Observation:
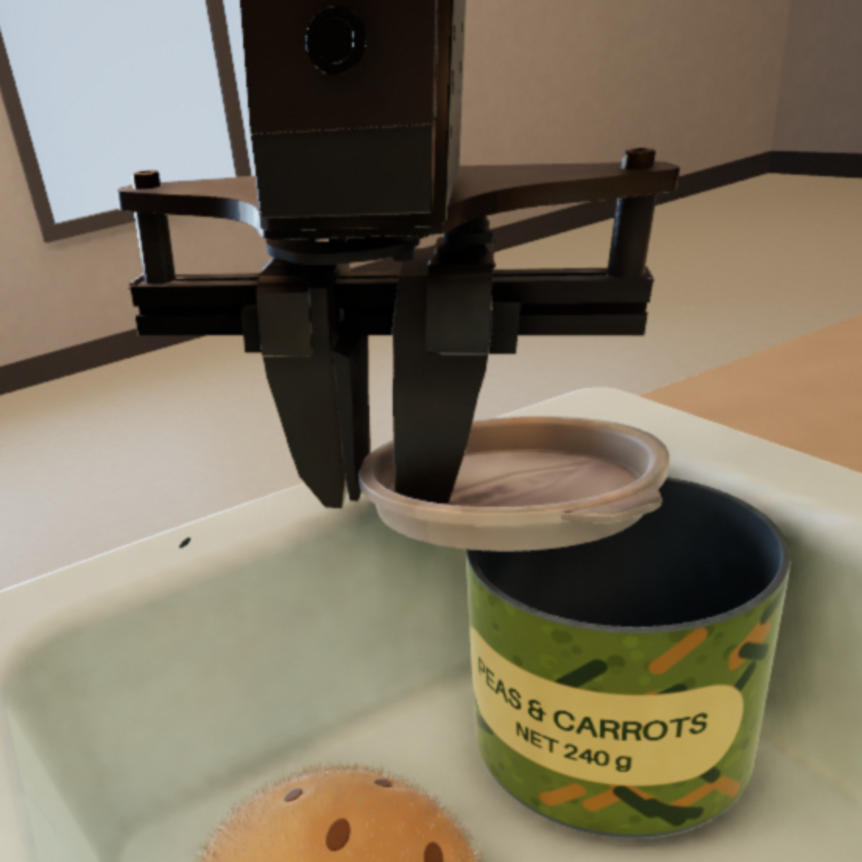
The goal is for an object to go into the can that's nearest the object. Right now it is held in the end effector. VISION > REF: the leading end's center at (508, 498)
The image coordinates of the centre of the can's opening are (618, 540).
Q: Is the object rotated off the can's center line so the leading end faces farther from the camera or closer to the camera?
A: closer
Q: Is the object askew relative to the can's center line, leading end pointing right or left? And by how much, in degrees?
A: right, 1 degree
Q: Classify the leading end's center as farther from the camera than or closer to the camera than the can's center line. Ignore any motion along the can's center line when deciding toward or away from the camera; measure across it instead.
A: farther
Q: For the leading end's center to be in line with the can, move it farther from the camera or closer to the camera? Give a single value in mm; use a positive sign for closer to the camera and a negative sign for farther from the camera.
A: 5
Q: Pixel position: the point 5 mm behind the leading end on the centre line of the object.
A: (507, 476)
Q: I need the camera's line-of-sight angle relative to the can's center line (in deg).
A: 59 degrees
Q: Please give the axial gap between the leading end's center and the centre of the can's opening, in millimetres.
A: 8 mm
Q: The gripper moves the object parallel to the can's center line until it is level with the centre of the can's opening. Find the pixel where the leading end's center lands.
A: (508, 528)
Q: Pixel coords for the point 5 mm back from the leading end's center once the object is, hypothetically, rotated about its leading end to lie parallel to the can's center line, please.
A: (507, 477)
